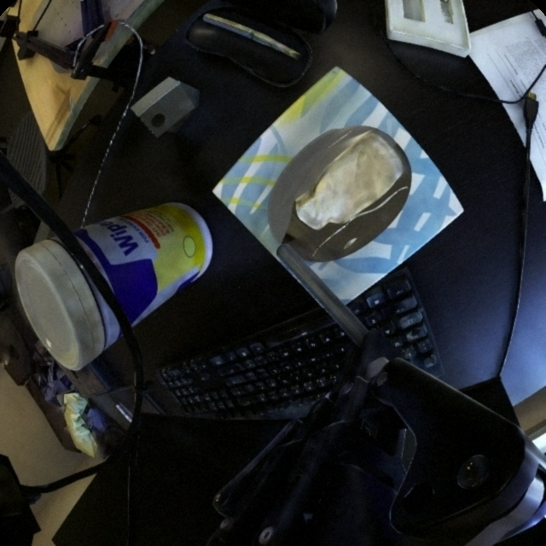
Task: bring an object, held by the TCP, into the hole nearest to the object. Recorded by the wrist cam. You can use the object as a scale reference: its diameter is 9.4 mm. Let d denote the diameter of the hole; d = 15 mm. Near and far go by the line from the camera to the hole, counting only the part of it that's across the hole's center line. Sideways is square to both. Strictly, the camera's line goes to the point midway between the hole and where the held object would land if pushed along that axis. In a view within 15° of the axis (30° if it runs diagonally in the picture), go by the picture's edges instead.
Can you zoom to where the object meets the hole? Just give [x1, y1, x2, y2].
[120, 100, 380, 360]
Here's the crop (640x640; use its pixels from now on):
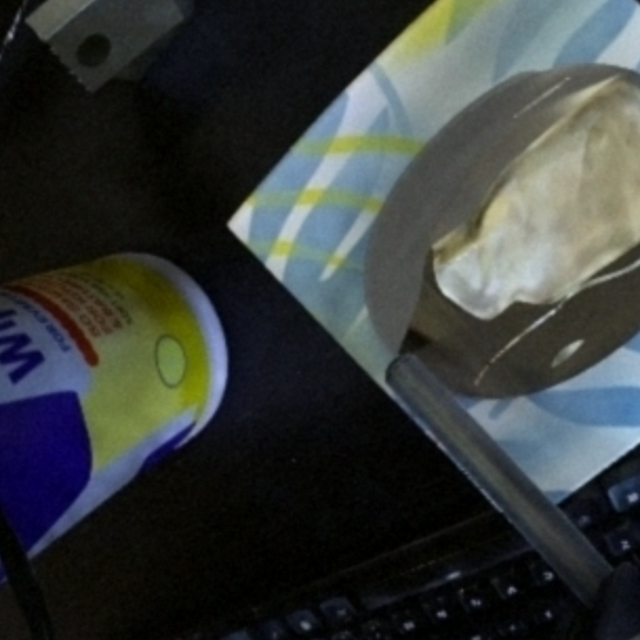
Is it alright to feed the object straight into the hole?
No. Move the object 2.4 mm right and 3.3 mm away from the camera. Then push it straight in.
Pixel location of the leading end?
(394, 363)
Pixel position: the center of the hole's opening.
(93, 51)
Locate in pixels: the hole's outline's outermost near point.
(82, 40)
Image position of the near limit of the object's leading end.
(389, 358)
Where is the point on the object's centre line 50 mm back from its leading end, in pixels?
(545, 527)
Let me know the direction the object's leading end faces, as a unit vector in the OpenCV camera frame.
[-0.62, -0.71, 0.32]
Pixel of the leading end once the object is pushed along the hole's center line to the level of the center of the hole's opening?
(84, 50)
